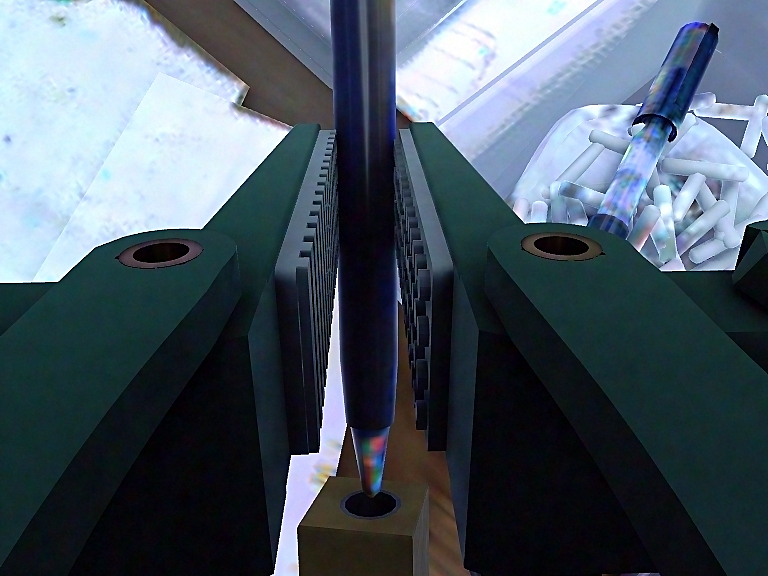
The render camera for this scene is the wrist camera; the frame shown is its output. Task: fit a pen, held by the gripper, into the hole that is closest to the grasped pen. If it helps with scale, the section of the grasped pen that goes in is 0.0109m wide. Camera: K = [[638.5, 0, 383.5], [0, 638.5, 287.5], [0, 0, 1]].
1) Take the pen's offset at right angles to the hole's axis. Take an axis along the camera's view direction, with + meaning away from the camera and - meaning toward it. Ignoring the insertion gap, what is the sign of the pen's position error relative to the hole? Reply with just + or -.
-
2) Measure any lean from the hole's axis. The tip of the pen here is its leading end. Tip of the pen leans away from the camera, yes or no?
Yes
